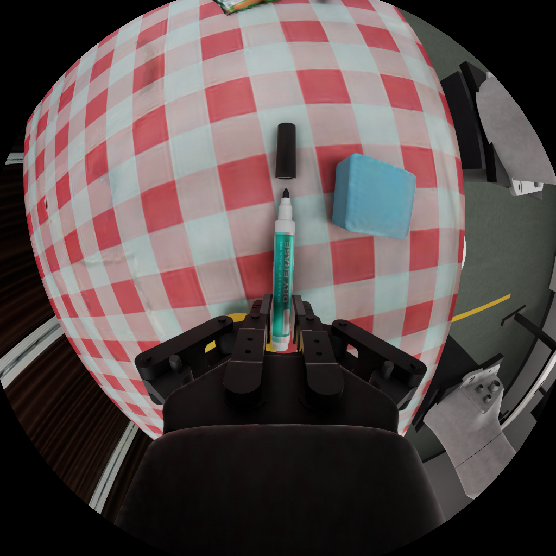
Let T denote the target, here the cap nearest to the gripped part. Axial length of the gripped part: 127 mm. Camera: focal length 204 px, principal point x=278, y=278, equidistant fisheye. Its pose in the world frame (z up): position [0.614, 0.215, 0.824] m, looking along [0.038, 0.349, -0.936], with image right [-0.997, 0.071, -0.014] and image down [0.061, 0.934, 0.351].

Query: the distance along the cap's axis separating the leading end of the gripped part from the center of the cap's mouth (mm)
7.8 mm
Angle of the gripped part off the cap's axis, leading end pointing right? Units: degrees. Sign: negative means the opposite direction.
+0.4
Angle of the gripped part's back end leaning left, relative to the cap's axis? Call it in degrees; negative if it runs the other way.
+0.4
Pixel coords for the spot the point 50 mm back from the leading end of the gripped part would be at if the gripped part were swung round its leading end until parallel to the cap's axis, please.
x=284, y=250
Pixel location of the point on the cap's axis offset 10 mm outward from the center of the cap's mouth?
x=285, y=191
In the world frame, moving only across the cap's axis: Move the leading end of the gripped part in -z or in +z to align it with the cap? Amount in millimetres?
Can't tell exactly from this view: somewhere between 7.0 mm -z and 19.0 mm +z. A closer look or another angle would help.
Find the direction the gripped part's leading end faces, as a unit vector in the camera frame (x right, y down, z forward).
[0.04, -0.99, -0.11]
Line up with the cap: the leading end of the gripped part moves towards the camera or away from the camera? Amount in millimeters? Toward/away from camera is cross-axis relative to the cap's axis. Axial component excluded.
Can't tell exactly from this view: somewhere between 15.0 mm towards and 10.0 mm away. A closer look or another angle would help.
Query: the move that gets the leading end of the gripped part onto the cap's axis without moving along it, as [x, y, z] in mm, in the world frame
[0.6, -0.1, 2.5]
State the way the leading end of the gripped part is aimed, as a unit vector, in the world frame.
[-0.10, -0.96, -0.24]
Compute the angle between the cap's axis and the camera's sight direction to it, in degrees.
82.6°
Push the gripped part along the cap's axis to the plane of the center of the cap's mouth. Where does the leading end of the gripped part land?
x=286, y=178
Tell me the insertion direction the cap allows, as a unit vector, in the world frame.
[-0.09, -1.00, 0.00]
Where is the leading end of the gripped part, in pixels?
x=286, y=188
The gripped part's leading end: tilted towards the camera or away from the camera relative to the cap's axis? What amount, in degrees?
away, 14.2°
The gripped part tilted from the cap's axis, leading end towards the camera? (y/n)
no
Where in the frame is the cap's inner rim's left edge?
x=278, y=178
